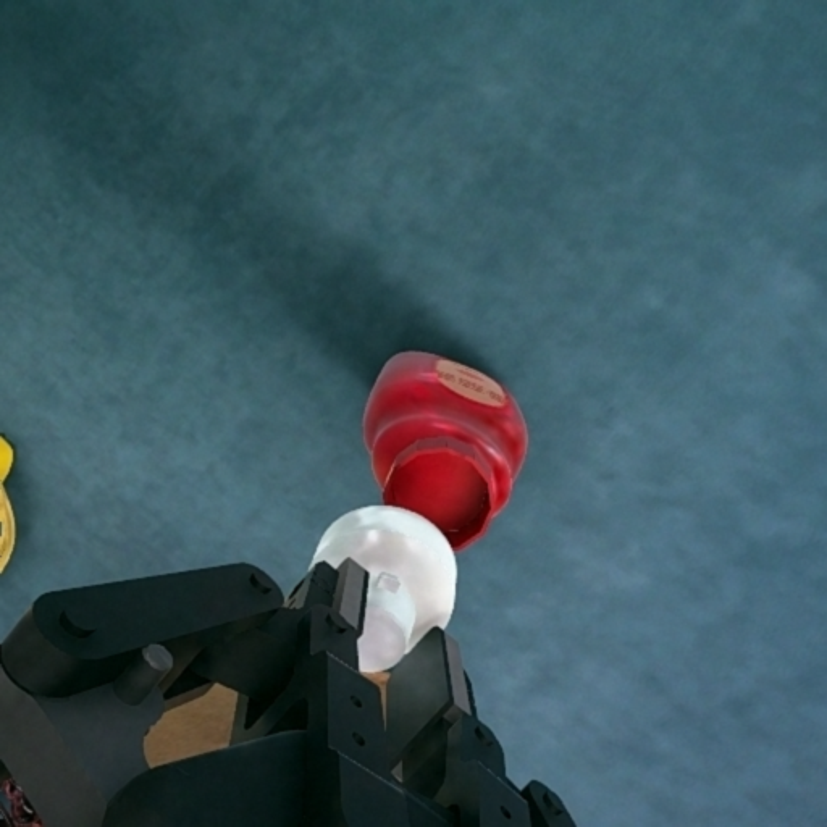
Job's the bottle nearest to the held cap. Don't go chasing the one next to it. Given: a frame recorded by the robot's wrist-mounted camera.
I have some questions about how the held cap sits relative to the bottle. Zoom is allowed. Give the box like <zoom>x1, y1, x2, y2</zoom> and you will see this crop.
<zoom>210, 400, 580, 770</zoom>
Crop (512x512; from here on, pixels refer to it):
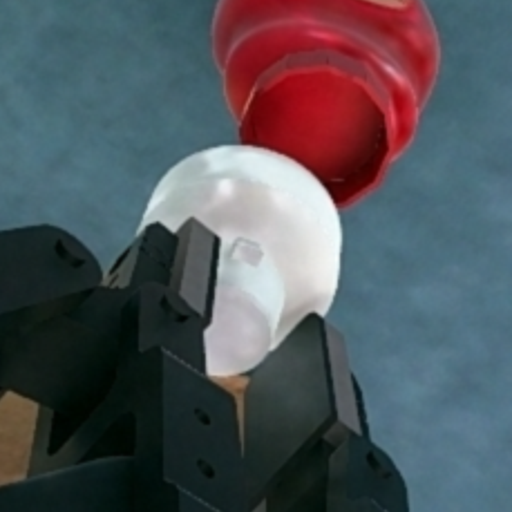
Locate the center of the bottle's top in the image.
(317, 139)
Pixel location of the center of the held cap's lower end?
(243, 230)
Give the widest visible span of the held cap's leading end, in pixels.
195
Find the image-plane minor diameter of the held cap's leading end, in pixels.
165
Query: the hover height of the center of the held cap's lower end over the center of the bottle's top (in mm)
21
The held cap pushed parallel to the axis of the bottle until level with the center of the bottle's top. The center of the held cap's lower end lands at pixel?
(251, 190)
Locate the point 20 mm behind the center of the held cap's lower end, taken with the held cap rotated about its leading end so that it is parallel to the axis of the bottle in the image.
(234, 275)
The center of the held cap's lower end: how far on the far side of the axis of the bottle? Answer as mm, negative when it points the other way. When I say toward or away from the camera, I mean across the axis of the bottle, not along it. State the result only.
15
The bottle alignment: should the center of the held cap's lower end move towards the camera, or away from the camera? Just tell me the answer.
Towards
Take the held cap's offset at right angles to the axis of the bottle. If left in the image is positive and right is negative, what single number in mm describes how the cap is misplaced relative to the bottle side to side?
+13 mm
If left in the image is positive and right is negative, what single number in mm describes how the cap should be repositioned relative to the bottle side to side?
-13 mm
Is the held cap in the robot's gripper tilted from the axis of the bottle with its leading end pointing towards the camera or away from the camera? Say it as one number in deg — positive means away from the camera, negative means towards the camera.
-8
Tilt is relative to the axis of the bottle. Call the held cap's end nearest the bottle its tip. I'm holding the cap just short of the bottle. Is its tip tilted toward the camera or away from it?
Toward the camera.
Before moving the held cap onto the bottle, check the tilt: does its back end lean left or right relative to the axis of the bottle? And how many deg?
1 degree left
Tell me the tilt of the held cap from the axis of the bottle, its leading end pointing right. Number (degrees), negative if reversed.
1
